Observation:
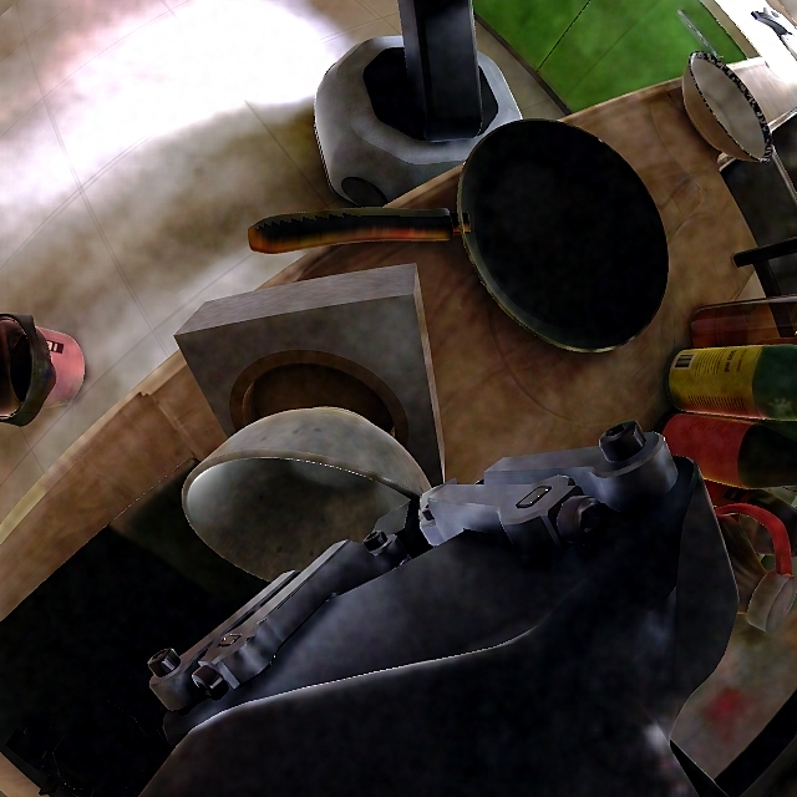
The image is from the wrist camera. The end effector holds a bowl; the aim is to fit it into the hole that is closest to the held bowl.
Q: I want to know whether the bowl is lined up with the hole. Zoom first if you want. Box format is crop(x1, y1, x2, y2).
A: crop(180, 230, 510, 560)
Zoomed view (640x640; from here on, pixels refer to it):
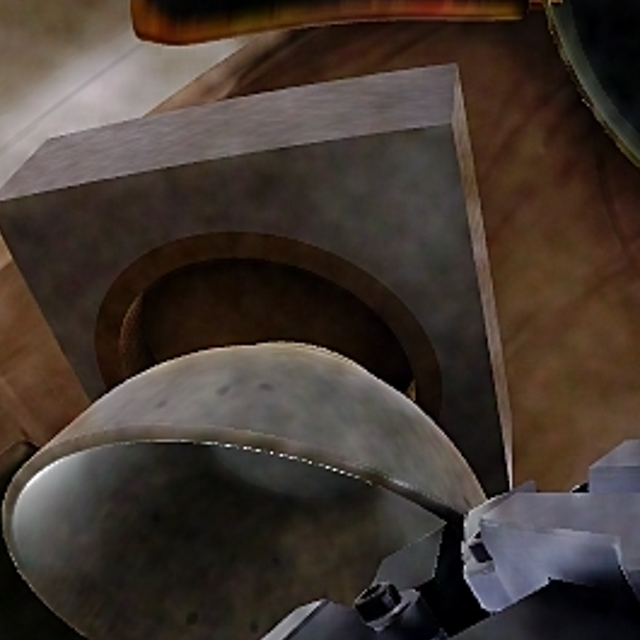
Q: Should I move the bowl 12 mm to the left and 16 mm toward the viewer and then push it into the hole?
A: Not yet. That move goes the wrong way. Shift the bowl 12 mm to the left and 16 mm away from the viewer. Then slide it straight in.
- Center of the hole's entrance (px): (262, 384)
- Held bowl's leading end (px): (298, 414)
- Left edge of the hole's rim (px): (119, 341)
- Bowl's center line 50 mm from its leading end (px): (260, 583)
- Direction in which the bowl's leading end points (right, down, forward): [0.06, -0.65, 0.76]
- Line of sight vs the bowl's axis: 49°
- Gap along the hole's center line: 23 mm
